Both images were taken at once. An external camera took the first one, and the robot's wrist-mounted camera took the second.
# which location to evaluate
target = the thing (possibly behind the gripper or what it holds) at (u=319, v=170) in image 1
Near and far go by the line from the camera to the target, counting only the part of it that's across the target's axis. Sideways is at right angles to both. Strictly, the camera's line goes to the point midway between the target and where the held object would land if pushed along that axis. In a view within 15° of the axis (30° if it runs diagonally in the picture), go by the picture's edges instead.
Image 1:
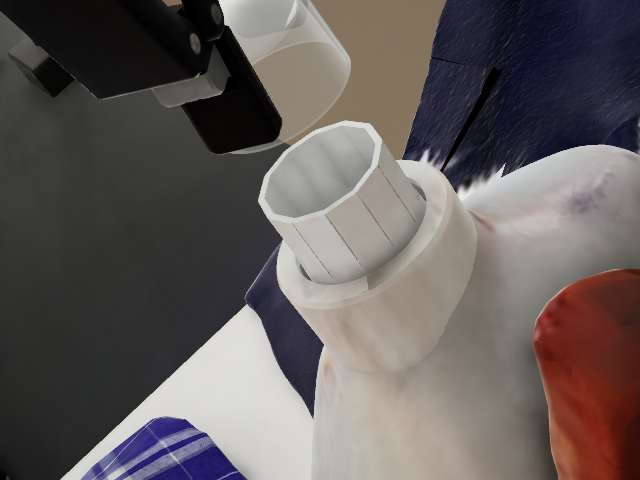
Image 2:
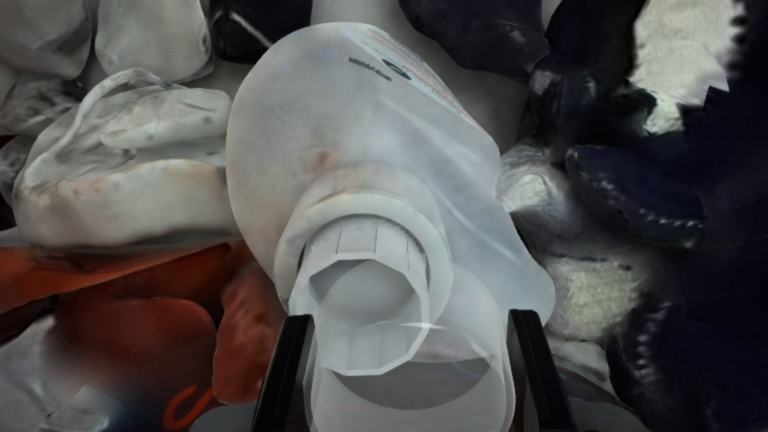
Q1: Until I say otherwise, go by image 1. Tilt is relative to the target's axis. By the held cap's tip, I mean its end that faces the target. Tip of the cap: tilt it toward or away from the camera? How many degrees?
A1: Toward, 2°
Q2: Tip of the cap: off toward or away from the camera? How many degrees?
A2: Away, 2°
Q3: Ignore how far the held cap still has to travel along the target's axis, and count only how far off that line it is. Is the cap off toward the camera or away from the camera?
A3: away from the camera
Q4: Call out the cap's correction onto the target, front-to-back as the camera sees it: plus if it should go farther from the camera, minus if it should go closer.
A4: -14.0 mm
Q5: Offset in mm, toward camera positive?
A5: -14.0 mm
